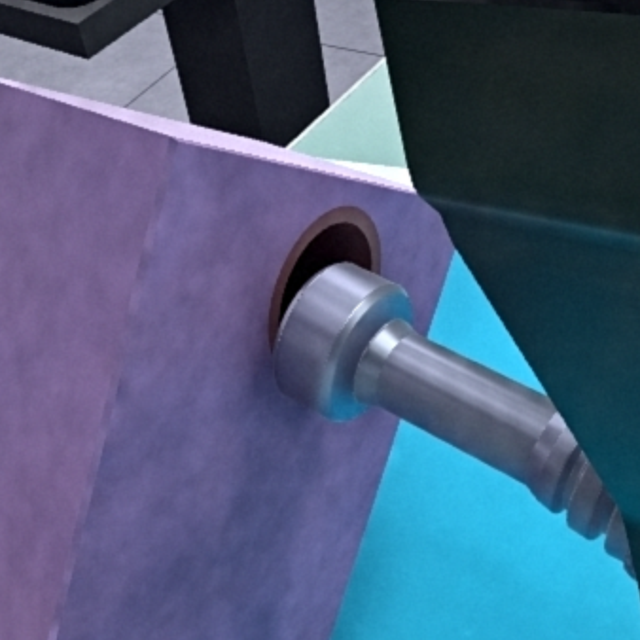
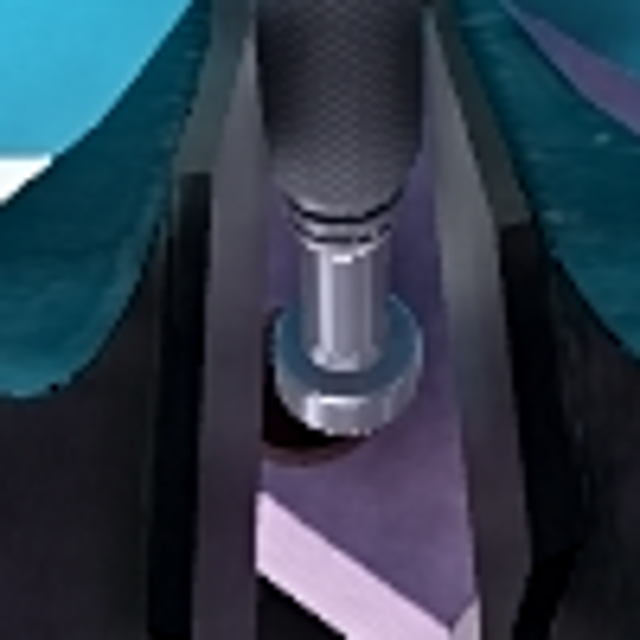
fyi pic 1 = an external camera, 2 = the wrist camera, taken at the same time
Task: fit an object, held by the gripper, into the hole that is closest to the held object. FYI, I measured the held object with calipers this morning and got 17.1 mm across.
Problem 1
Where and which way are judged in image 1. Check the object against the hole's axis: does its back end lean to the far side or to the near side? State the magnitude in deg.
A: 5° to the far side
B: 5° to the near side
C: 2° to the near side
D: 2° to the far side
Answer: A

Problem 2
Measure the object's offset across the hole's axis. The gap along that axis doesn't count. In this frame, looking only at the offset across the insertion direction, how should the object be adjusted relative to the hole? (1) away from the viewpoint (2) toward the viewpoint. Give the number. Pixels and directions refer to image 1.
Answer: 1

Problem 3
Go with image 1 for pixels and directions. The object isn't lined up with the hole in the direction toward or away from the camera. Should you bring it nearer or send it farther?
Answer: Farther

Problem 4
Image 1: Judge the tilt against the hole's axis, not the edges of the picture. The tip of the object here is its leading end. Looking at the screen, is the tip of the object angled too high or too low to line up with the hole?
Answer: Too high

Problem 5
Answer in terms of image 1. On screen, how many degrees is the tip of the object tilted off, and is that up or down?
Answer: 4°, up

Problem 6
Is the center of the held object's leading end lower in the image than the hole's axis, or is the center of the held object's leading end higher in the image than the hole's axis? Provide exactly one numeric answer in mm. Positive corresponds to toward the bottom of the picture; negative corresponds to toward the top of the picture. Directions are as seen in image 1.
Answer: 4.1

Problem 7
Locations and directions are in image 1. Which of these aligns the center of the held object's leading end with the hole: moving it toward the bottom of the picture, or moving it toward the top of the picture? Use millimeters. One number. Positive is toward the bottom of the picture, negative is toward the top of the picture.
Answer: -4.1
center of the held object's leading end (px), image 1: (314, 328)
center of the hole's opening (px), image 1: (327, 295)
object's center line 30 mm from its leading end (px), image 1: (539, 442)
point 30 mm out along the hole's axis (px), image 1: (548, 379)
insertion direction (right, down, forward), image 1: [-0.74, -0.38, 0.56]
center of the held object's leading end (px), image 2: (347, 375)
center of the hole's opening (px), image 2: (301, 383)
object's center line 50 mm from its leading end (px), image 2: (339, 104)
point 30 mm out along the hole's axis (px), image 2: (291, 268)
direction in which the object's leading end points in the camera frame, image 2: [0.06, 0.70, 0.71]
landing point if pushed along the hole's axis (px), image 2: (347, 383)
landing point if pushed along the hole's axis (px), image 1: (297, 321)

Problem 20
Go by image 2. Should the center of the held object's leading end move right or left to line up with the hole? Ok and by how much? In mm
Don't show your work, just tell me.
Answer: left, 5.6 mm
